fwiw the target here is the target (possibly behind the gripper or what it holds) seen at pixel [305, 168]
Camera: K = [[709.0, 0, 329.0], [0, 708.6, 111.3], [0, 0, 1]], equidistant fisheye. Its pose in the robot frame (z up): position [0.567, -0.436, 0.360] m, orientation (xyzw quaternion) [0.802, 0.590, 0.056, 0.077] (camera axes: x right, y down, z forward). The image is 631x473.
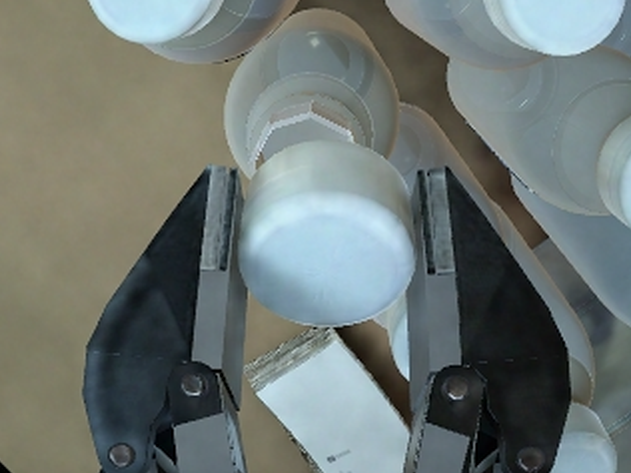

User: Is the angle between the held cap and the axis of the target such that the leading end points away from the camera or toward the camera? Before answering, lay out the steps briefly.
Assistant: If it were straight, the held cap would be seen about 19° from end-on
It's seen about 38° from end-on
Its rear end leans 38 - 19 = 19° away from the camera, so its leading end points toward the camera
Final answer: toward

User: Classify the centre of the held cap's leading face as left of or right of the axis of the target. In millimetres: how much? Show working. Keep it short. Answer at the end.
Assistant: Leading end at (327, 208), target at (305, 168)
Gap along the axis ≈ 28.1 mm
Pushed straight on, it lands at (328, 169)
Its miss has a component of 22.3 px right
Scale that way ≈ 4.32 px/mm
Offset = 22.3 / 4.32 = 5.2 mm
Final answer: 5.2 mm right

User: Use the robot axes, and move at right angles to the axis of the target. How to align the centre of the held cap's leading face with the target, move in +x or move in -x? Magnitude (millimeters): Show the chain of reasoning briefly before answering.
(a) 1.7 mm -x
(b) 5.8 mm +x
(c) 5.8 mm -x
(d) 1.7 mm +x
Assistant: Move right ≈ -5.2 mm, along [0.36, 0.93, 0.00]
Move away from the camera ≈ 0.2 mm, along [0.93, -0.36, 0.00]
x: -5.2 × 0.36 + 0.2 × 0.93 = -1.7 mm
Final answer: a

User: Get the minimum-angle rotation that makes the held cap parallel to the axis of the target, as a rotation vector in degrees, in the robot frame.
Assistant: [-6, -18, 0]

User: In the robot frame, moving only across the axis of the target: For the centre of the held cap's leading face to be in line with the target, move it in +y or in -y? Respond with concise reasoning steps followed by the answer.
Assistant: Move right ≈ -5.2 mm, along [0.36, 0.93, 0.00]
Move away from the camera ≈ 0.2 mm, along [0.93, -0.36, 0.00]
y: -5.2 × 0.93 + 0.2 × -0.36 = -4.9 mm
Final answer: -y

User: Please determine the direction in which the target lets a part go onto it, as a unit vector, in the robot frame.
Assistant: [0.00, 0.00, -1.00]
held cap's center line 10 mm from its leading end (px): (327, 241)
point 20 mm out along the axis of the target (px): (302, 194)
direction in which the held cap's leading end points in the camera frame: [0.01, -0.50, 0.87]
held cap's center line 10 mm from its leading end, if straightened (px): (327, 225)
